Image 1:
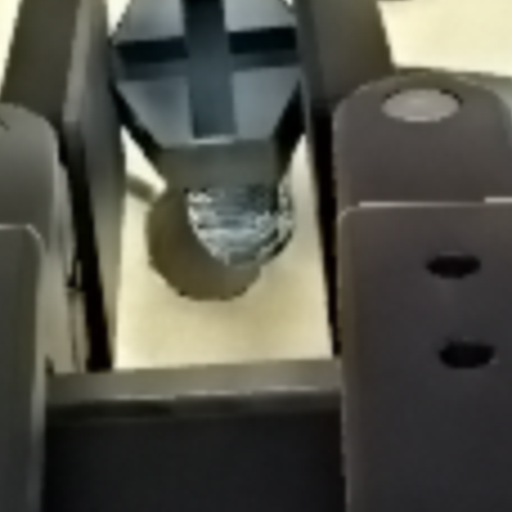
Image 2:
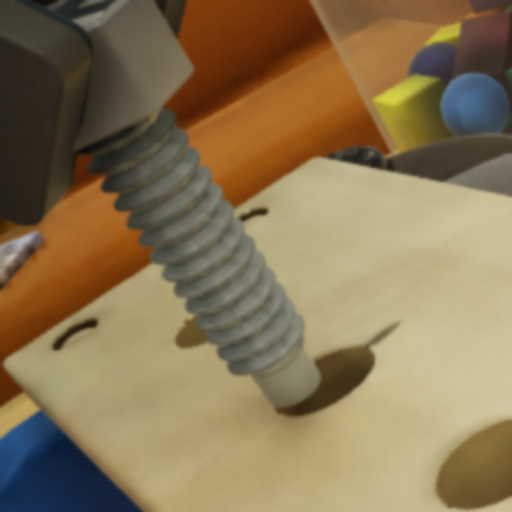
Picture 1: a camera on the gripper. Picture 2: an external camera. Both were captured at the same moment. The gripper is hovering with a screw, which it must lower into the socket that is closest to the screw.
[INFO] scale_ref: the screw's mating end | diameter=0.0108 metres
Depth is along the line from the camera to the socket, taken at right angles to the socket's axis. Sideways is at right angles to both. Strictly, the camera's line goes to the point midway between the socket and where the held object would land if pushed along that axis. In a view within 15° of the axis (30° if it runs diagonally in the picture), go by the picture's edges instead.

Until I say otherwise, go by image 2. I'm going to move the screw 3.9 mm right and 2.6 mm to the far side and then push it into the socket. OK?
Not yet. Swing the screw's back end 4° to the far side, pivoting on its leading end. Then make that move, and slide it straight in.
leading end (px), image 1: (248, 237)
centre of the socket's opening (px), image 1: (209, 234)
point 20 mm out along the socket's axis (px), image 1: (184, 184)
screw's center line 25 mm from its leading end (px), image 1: (230, 158)
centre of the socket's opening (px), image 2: (325, 379)
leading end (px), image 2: (296, 390)
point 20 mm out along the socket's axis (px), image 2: (243, 255)
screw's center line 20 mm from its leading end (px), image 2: (214, 266)
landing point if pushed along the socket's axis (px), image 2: (304, 402)
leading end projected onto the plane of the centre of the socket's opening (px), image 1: (250, 242)

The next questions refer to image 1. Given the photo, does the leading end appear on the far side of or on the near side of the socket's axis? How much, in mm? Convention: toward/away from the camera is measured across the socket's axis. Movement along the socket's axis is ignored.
2.7 mm to the near side

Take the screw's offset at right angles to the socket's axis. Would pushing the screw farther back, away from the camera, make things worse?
No
